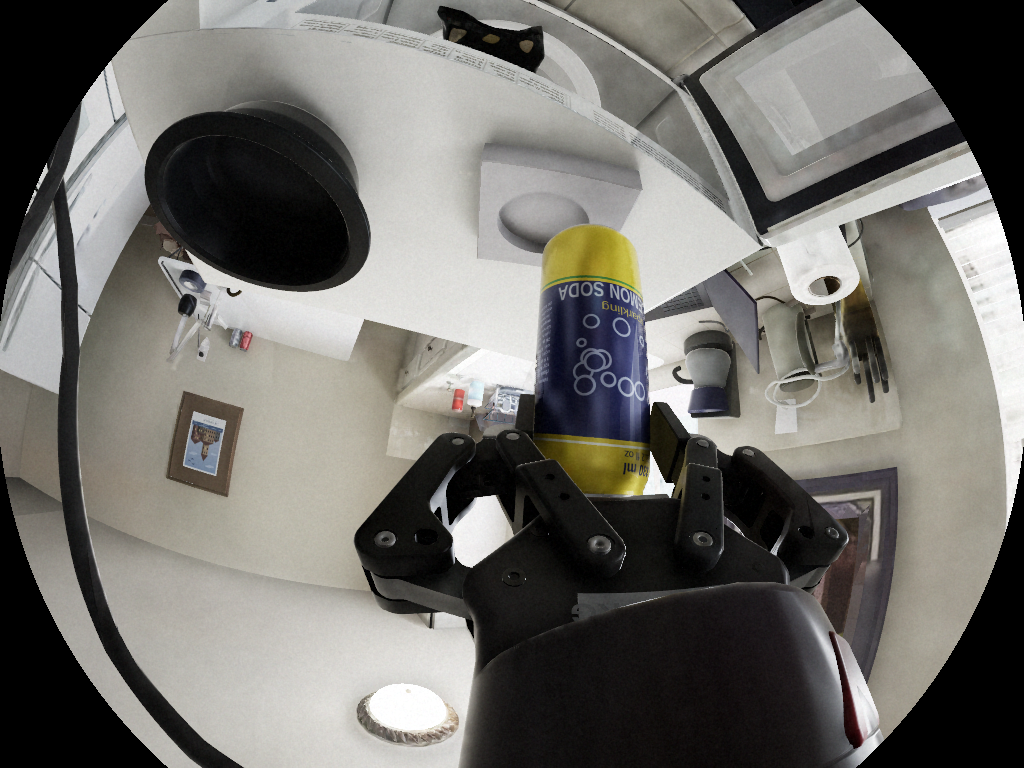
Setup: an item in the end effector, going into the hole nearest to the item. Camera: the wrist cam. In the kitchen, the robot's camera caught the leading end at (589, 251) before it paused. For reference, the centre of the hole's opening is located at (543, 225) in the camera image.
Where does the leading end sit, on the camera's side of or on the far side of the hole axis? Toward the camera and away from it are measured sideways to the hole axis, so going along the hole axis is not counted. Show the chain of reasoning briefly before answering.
Leading end at (589, 251), hole at (543, 225)
Gap along the axis ≈ 27.1 mm
Pushed straight in, it lands at (588, 220)
Its miss has a component of 6.3 px towards the camera
Scale that way ≈ 1.01 px/mm
Offset = 6.3 / 1.01 = 6.2 mm
Final answer: camera's side
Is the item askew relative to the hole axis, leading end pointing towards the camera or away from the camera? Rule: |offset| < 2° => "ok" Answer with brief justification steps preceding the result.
If it were straight, the item would be seen about 50° from end-on
It's seen about 49° from end-on
Its back end leans 50 - 49 = 1° towards the camera, so its leading end points away from the camera
Final answer: ok
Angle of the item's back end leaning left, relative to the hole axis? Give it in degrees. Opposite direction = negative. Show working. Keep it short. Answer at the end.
Leading end at (589, 251)
50 mm back along its center line: (591, 320)
If it were straight, that would be at (590, 321)
The difference has a component of 0.9 px right
At about 1.8 px/mm, that's 0.9 / 1.8 = 0.5 mm
Its back end leans asin(0.5 / 50) = 1° that way, so its leading end points left
Final answer: -1
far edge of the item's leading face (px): (586, 275)
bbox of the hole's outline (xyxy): [497, 191, 589, 253]
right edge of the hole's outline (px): (589, 227)
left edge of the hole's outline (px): (497, 225)
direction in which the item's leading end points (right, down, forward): [0.09, -0.94, 0.33]
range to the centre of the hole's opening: 24.9 cm
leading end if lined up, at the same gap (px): (541, 255)
